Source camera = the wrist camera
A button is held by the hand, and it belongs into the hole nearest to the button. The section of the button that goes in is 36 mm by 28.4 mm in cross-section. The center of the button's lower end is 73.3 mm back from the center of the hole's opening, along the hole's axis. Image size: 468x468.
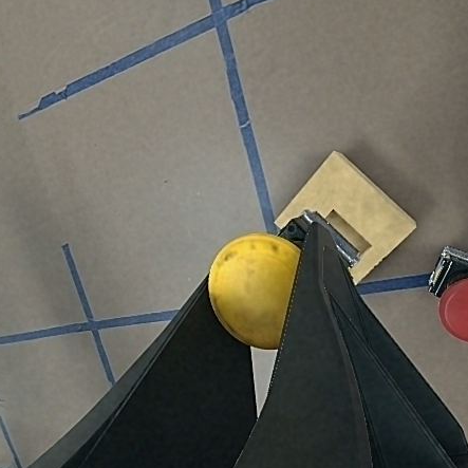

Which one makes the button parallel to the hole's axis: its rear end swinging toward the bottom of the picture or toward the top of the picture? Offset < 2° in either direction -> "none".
none
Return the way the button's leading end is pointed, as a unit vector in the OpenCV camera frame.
[0.31, -0.19, 0.93]
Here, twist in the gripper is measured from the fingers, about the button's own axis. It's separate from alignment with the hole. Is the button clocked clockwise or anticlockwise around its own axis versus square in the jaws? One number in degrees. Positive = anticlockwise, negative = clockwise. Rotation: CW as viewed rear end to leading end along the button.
24.7
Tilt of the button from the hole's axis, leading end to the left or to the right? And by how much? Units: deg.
0.5° right
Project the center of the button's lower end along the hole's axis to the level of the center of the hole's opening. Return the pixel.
(344, 229)
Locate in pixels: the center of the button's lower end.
(320, 250)
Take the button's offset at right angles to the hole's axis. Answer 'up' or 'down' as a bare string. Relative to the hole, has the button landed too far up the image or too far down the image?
up
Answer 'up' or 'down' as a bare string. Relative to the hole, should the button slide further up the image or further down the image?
down
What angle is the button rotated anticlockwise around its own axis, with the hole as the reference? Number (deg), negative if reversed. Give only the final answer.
0.2
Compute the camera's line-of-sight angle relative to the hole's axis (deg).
15.3
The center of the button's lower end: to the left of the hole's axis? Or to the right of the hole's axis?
Right
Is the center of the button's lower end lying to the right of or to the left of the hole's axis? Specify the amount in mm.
4.3 mm right
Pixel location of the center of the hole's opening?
(338, 242)
